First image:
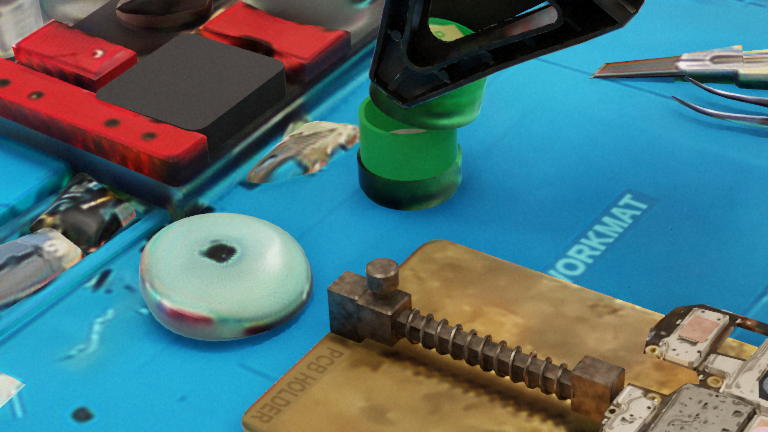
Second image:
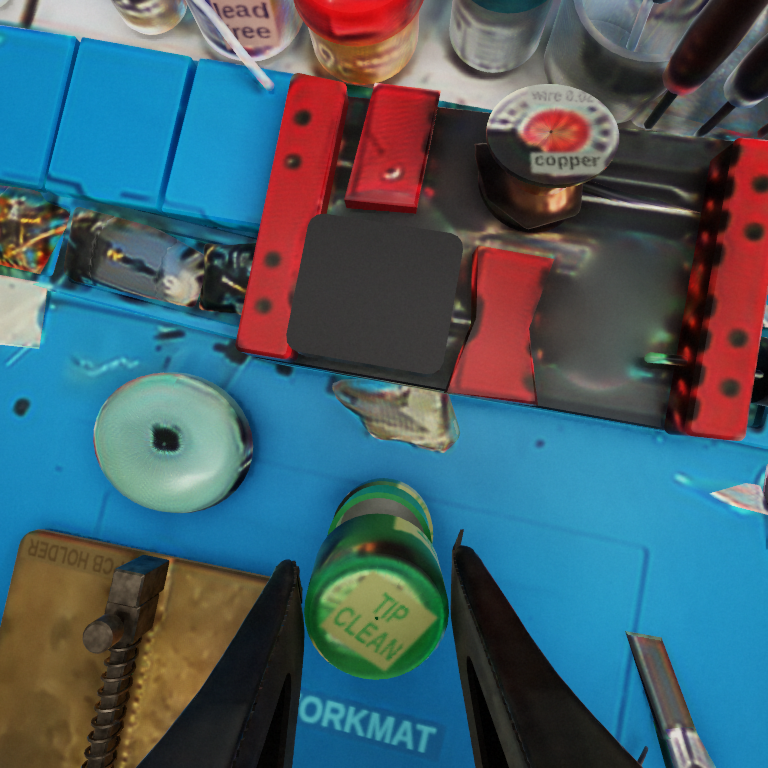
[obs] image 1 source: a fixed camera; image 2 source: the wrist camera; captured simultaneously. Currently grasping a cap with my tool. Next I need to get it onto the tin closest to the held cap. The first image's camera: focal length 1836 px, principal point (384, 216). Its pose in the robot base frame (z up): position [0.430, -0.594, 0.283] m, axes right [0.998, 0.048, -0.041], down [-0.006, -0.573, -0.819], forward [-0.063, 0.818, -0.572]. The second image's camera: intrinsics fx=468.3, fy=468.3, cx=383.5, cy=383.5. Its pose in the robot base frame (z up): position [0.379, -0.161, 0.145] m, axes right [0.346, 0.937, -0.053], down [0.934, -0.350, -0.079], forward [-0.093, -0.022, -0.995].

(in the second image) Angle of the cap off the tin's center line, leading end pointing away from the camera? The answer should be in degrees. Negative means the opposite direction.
-10

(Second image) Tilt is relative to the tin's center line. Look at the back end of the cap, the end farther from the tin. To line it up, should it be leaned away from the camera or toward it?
Toward it

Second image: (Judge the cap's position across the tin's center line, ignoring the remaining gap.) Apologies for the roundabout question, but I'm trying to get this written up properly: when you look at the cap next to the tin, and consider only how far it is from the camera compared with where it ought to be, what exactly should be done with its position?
Move it closer to the camera

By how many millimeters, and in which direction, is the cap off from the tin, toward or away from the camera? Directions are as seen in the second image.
5.1 mm away from the camera

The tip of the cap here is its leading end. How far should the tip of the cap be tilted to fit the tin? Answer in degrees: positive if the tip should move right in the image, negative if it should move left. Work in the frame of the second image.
+6°

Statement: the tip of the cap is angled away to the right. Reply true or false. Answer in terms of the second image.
false

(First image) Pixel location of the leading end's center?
(424, 98)

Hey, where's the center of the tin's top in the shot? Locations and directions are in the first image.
(407, 110)

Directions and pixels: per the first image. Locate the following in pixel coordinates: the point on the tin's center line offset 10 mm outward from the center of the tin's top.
(406, 77)

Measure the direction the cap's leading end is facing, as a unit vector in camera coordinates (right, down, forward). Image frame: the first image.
[-0.16, 0.80, 0.58]

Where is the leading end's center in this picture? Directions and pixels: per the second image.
(376, 574)

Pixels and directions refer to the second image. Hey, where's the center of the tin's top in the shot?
(378, 546)

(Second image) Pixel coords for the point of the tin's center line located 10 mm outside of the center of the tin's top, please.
(376, 557)

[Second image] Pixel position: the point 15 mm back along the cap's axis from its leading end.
(376, 612)

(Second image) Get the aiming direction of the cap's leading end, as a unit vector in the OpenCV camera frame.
[-0.02, -0.11, 0.99]

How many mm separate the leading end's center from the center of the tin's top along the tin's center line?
4.8 mm

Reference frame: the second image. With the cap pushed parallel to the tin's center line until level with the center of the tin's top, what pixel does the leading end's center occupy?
(378, 567)

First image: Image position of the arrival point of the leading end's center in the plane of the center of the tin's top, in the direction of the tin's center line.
(425, 113)

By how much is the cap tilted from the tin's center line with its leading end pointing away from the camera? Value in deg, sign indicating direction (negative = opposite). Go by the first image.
1
